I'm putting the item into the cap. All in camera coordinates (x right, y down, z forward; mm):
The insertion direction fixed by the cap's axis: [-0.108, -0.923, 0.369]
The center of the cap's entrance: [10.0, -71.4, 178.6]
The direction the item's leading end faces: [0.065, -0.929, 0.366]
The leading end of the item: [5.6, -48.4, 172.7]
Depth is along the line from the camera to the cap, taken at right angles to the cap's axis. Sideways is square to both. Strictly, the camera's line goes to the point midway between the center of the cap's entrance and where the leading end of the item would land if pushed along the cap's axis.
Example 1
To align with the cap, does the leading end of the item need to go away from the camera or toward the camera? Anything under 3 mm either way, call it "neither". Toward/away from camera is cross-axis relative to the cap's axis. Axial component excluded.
neither

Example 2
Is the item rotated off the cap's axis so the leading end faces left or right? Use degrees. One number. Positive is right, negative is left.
10

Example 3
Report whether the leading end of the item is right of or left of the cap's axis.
Left
